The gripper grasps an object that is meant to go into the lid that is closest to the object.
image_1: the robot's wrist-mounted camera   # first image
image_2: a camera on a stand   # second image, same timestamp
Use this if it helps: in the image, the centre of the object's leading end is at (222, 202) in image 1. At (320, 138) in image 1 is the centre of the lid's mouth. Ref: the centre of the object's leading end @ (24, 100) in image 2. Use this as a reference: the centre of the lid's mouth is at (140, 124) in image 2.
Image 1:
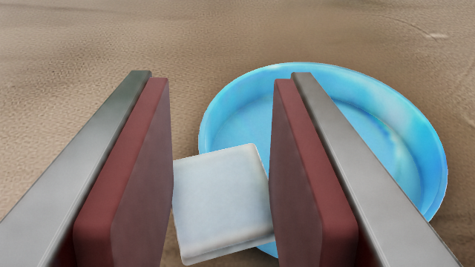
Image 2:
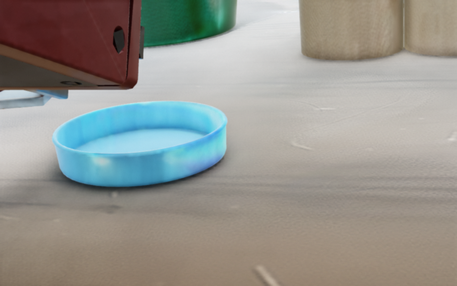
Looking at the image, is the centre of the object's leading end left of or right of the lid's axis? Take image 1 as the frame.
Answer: left
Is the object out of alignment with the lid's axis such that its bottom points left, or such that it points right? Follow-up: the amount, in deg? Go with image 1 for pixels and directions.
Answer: 0°
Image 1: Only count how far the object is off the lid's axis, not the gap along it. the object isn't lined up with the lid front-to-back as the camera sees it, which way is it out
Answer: forward, toward the camera
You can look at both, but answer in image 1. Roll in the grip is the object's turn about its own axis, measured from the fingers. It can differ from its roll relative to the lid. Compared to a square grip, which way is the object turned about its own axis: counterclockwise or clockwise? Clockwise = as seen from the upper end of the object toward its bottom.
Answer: counterclockwise
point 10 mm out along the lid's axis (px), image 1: (327, 113)
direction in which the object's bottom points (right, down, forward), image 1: [-0.02, 0.67, 0.74]
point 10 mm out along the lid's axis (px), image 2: (137, 99)
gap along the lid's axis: 19.4 mm
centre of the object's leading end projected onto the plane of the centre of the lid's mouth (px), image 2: (34, 152)
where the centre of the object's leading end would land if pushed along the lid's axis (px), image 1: (222, 249)
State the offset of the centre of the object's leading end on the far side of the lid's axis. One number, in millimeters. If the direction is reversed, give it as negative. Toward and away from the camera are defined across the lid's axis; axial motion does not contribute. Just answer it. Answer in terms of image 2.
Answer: -16.2
